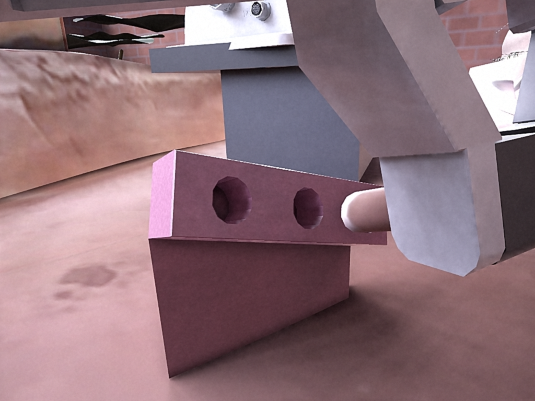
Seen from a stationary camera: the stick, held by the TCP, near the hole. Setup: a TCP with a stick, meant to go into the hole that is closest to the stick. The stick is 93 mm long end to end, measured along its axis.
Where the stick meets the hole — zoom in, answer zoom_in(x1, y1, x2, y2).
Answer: zoom_in(250, 170, 400, 320)
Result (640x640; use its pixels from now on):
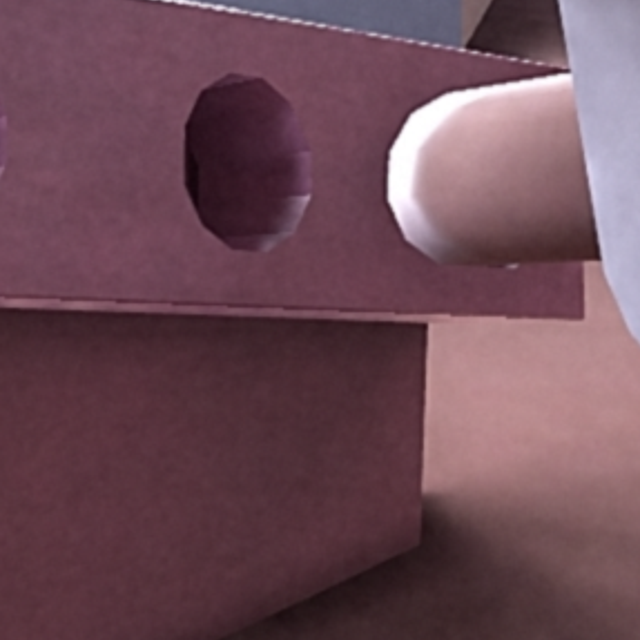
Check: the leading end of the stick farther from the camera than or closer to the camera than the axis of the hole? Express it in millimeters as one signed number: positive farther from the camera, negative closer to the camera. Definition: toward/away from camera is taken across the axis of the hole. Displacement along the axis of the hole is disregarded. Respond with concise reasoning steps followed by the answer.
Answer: Leading end at (462, 179), hole at (248, 162)
Gap along the axis ≈ 21.7 mm
Pushed straight in, it lands at (257, 202)
Its miss has a component of 3.9 px farther from the camera
Scale that way ≈ 9.42 px/mm
Offset = 3.9 / 9.42 = 0.4 mm
Final answer: +0.4
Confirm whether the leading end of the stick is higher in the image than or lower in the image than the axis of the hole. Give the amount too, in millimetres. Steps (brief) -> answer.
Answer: Leading end at (462, 179), hole at (248, 162)
Gap along the axis ≈ 21.7 mm
Pushed straight in, it lands at (257, 202)
Its miss has a component of 40.7 px down in the image
Scale that way ≈ 12.4 px/mm
Offset = 40.7 / 12.4 = 3.3 mm
Final answer: lower, 3.3 mm
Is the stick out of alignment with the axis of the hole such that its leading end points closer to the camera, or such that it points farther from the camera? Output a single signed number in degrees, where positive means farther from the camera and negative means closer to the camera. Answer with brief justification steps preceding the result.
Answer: If it were straight, the stick would be seen about 48° from end-on
It's seen about 31° from end-on
Its tail end leans 48 - 31 = 17° closer to the camera, so its leading end points farther from the camera
Final answer: +17
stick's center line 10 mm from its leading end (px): (546, 180)
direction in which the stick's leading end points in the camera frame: [-0.30, 0.03, 0.95]
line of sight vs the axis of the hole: 41 degrees
